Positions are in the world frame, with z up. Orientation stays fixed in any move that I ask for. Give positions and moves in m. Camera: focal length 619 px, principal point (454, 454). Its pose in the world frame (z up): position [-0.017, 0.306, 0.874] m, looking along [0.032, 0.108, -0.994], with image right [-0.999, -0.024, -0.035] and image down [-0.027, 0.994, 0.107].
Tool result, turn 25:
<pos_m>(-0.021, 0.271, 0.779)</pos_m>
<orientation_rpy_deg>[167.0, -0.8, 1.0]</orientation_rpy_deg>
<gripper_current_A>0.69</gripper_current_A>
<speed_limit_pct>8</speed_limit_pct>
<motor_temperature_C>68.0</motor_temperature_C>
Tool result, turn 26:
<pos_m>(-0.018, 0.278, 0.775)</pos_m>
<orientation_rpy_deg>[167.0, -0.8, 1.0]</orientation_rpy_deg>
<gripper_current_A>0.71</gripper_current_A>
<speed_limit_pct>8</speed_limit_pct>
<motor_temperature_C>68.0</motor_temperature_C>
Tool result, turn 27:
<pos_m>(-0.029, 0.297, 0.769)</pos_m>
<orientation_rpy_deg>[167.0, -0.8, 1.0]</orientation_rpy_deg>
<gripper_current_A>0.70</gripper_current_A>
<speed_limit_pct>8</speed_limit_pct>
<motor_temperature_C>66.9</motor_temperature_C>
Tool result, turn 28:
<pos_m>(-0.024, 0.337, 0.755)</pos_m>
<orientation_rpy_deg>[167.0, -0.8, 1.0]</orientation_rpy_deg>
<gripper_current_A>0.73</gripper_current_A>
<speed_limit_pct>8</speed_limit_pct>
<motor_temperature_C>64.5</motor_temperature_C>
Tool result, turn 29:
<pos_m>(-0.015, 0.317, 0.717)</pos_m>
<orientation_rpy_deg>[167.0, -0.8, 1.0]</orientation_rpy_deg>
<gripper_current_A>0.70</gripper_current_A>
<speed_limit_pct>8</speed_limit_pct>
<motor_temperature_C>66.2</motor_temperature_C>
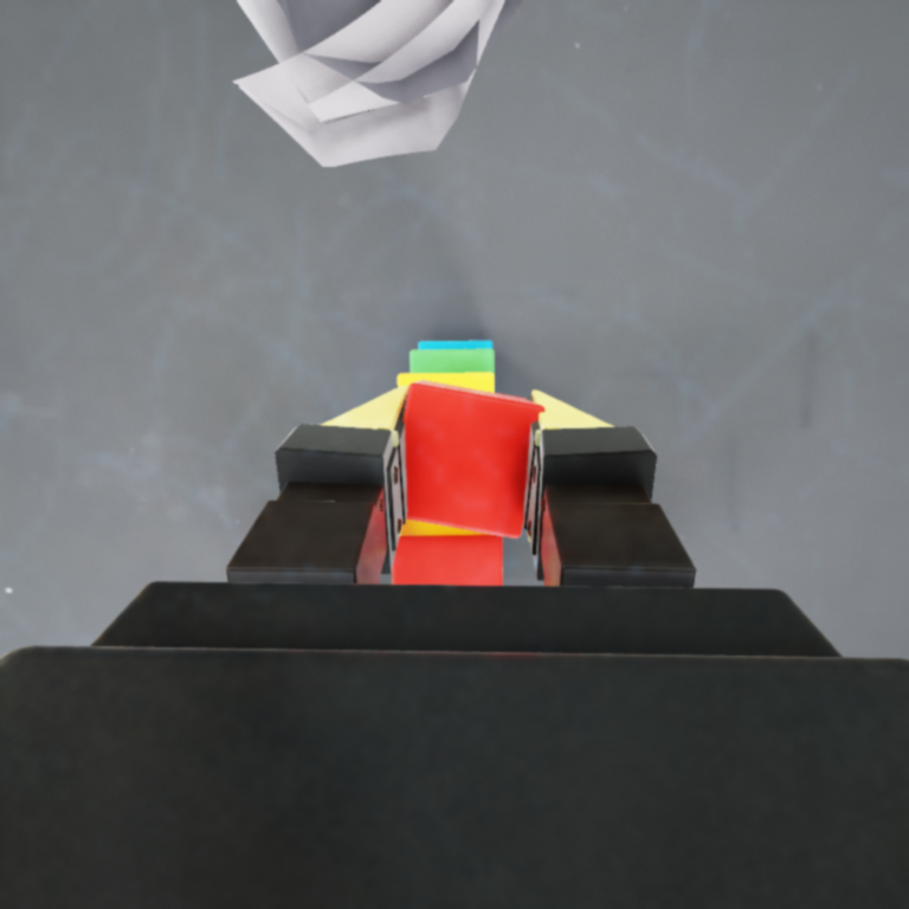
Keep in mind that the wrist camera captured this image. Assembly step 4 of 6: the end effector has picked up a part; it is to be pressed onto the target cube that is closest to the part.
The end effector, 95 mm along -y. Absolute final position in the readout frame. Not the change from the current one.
(-0.015, 0.222, 0.717)
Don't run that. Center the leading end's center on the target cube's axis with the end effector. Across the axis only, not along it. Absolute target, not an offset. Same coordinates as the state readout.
(-0.008, 0.312, 0.717)
